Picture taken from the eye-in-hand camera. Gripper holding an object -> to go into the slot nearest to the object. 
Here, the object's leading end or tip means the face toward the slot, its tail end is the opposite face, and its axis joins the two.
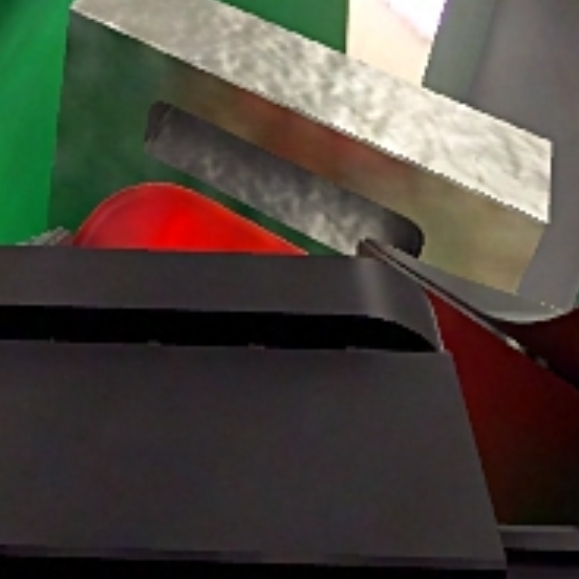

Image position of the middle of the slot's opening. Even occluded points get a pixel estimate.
(274, 186)
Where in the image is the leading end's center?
(253, 236)
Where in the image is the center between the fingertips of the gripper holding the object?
(207, 255)
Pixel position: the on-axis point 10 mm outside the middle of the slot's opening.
(257, 226)
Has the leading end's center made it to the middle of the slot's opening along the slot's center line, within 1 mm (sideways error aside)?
no
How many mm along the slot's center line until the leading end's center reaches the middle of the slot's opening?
12.5 mm
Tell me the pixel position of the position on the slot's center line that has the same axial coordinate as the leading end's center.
(252, 237)
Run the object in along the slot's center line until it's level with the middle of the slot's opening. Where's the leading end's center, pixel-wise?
(276, 186)
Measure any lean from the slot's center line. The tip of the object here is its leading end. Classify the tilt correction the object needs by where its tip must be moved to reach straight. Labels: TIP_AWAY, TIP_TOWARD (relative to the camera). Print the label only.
TIP_AWAY
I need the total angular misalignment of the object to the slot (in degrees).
12 deg
